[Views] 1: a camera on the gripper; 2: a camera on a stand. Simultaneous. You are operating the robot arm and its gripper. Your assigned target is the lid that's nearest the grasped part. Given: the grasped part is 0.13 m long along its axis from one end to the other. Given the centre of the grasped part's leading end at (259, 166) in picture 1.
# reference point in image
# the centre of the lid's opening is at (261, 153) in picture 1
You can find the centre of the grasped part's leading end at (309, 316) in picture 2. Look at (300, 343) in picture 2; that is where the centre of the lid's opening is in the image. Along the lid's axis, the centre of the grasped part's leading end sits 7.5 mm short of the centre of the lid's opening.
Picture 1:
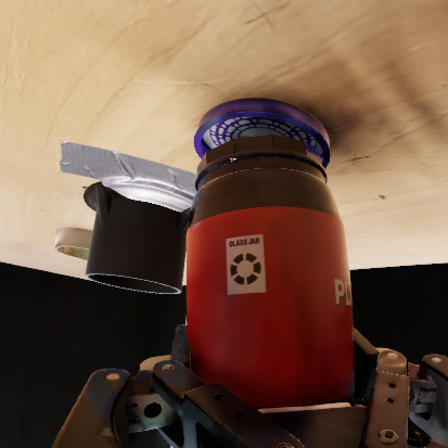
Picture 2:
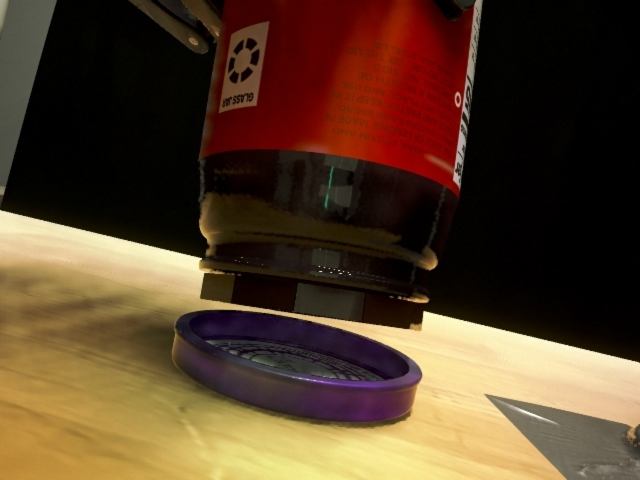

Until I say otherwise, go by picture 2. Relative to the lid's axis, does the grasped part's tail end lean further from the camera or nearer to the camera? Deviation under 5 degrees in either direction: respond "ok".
Further
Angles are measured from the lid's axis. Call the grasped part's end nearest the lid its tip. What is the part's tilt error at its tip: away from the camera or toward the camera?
The tip is off by 9° toward the camera.
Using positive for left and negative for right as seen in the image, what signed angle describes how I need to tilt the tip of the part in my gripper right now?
4°
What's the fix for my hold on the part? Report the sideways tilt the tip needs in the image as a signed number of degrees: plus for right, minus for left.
-4°
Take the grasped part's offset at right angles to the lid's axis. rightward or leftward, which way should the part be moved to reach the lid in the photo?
leftward
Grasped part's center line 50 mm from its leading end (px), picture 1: (267, 267)
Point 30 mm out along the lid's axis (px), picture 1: (256, 208)
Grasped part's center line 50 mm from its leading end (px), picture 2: (334, 138)
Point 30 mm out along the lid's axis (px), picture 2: (324, 234)
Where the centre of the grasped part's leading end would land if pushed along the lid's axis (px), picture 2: (303, 343)
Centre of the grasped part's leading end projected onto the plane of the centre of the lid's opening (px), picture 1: (260, 153)
